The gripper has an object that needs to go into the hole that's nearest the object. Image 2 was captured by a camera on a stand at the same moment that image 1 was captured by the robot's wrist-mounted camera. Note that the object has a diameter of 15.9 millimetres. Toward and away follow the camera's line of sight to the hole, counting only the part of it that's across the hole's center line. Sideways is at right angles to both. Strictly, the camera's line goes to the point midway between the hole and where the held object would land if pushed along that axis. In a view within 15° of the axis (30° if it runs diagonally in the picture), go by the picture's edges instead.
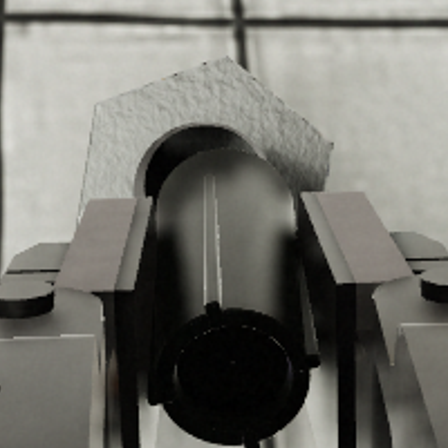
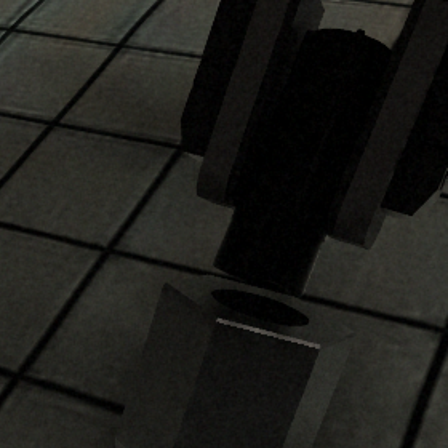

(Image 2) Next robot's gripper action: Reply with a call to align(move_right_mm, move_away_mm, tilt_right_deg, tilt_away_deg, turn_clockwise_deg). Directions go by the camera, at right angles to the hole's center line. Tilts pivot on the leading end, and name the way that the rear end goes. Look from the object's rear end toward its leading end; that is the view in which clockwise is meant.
align(2.0, -2.7, -3, -18, 0)
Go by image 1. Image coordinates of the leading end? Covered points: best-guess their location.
(224, 212)
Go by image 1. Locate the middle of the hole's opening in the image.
(203, 192)
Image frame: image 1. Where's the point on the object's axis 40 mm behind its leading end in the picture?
(232, 372)
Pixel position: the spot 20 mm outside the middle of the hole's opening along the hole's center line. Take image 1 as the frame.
(202, 198)
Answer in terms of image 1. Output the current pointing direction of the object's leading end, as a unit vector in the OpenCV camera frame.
[-0.05, -0.37, 0.93]
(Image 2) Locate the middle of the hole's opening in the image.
(260, 306)
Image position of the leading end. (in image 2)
(256, 280)
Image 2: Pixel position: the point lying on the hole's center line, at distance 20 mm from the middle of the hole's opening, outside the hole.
(301, 191)
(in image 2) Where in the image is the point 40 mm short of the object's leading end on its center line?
(348, 53)
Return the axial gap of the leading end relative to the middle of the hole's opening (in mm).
4 mm
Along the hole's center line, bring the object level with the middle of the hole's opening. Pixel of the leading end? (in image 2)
(249, 299)
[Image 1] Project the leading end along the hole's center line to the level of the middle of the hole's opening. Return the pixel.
(224, 211)
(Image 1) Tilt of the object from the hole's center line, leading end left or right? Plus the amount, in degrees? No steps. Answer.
Left, 1°
